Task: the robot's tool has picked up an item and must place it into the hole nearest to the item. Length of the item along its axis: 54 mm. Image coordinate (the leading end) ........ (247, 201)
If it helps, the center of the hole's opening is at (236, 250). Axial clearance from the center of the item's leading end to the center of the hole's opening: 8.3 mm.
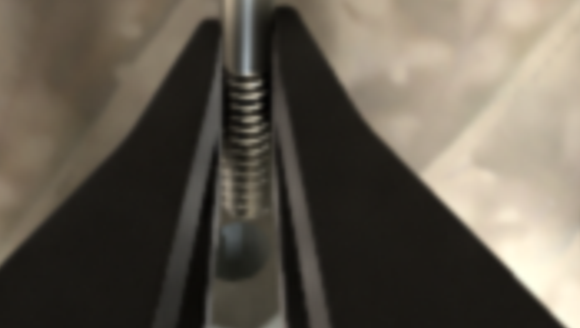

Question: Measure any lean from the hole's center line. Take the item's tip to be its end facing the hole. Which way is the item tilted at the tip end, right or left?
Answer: Left
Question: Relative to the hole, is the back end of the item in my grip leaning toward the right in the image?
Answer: Yes
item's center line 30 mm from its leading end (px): (247, 21)
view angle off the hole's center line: 46°
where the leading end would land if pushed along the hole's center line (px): (252, 248)
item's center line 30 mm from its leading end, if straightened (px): (228, 21)
